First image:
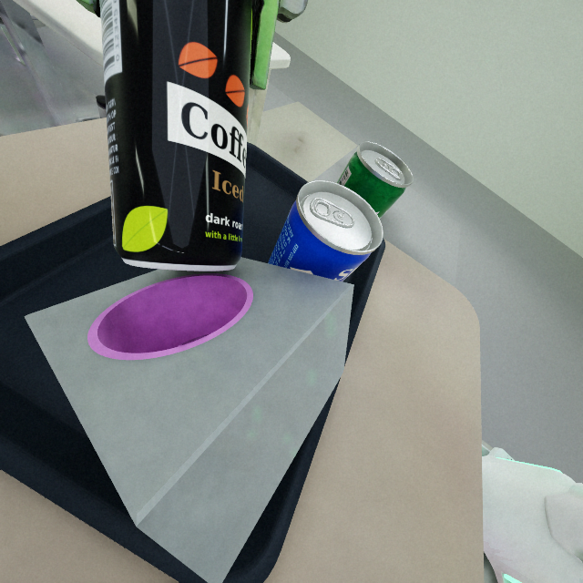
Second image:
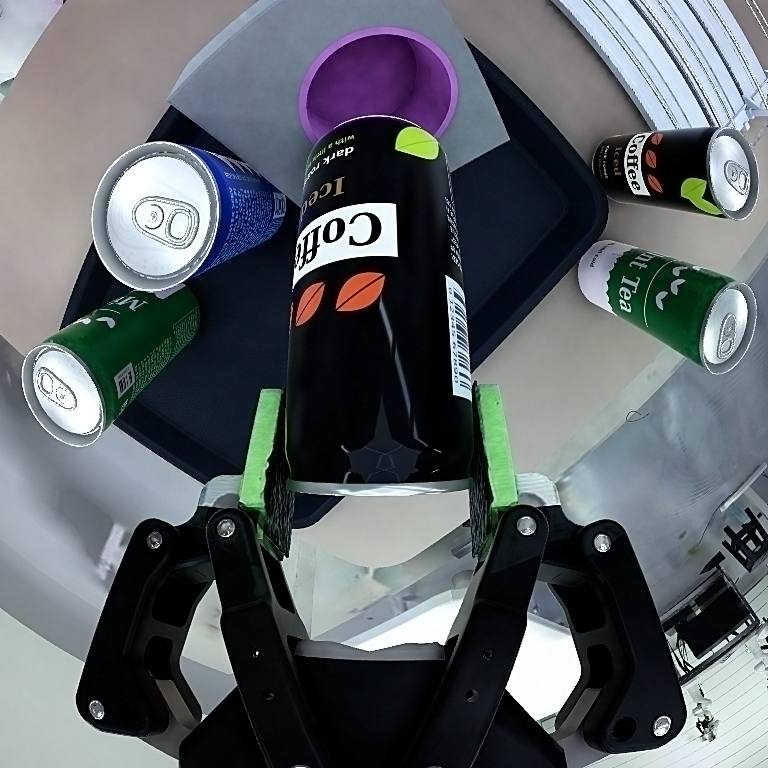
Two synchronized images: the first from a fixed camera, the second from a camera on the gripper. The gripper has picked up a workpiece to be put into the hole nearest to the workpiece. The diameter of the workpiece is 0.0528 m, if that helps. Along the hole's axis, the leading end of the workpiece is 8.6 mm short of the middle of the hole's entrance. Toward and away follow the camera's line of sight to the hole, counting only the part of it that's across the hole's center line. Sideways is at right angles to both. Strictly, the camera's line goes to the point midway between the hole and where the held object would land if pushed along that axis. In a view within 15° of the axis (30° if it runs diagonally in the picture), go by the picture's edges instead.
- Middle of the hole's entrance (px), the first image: (180, 303)
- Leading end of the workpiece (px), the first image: (185, 265)
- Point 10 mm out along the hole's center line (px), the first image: (172, 282)
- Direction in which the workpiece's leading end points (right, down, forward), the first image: [-0.09, 0.98, 0.17]
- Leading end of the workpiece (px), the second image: (377, 159)
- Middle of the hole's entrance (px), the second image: (381, 102)
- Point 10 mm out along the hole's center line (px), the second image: (389, 111)
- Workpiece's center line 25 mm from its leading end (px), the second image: (377, 208)
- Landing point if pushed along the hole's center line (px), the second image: (371, 150)
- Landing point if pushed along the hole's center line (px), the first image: (190, 281)

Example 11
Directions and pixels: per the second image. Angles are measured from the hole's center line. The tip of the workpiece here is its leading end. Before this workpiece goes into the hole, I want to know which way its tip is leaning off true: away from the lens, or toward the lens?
Toward the lens

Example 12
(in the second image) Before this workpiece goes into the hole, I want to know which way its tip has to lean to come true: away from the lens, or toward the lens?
Away from the lens

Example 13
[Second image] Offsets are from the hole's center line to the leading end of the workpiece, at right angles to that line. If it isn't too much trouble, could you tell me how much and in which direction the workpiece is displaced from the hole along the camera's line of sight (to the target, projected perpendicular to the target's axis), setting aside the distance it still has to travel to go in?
16.6 mm away from the camera

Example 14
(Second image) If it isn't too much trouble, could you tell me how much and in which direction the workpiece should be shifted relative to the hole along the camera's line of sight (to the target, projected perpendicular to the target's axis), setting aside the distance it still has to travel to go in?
16.6 mm toward the camera

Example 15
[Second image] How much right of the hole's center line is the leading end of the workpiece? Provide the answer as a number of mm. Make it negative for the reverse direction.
-13.7

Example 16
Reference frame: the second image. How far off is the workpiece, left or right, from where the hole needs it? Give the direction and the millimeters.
13.7 mm left
